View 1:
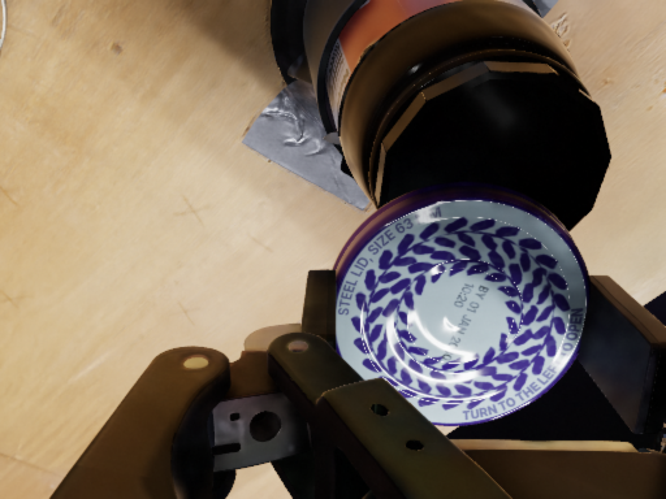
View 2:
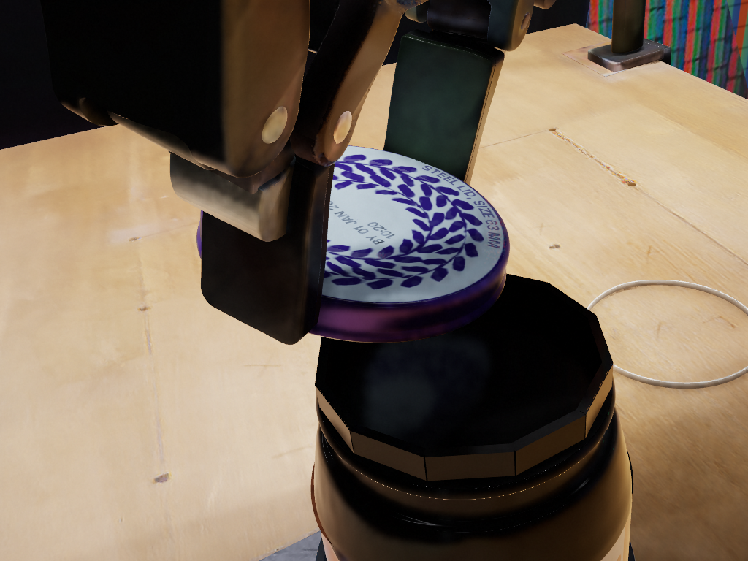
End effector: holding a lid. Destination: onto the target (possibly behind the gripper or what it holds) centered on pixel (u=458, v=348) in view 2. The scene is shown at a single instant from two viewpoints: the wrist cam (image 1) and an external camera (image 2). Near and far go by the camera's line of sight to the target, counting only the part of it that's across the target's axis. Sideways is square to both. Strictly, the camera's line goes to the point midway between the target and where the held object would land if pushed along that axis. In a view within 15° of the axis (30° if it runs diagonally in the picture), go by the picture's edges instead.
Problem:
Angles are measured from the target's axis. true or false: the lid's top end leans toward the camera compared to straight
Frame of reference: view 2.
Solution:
true
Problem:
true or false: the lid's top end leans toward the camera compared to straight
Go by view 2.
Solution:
true
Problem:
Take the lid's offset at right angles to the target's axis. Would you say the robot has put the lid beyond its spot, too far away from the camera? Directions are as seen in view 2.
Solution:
Yes
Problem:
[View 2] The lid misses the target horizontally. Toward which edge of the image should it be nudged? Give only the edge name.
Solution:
right
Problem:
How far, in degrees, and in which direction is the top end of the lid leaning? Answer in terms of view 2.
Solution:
15° to the right
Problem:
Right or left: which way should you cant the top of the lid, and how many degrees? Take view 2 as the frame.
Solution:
Left, 15 degrees
